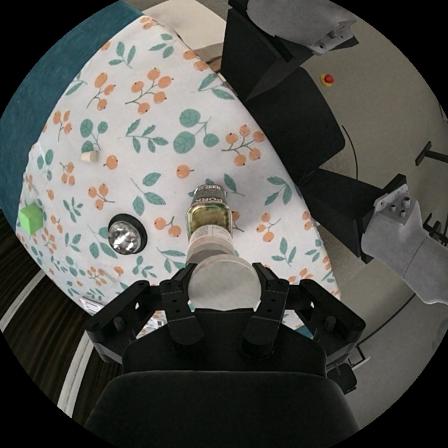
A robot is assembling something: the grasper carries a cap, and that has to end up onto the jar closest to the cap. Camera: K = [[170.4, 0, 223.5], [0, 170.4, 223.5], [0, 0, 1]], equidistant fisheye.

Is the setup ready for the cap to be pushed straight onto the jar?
No. Swing the cap's tail end 4.1° to the right and 15.2° further from the camera, pivoting on its leading end. Shift the cap 11 mm to the left and 2 mm further from the camera. Then slide it straight on.
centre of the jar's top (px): (211, 271)
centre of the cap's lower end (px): (224, 285)
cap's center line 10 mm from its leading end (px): (224, 292)
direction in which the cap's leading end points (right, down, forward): [0.01, -0.17, 0.99]
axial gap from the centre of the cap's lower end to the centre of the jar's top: 22 mm
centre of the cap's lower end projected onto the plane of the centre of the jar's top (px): (223, 268)
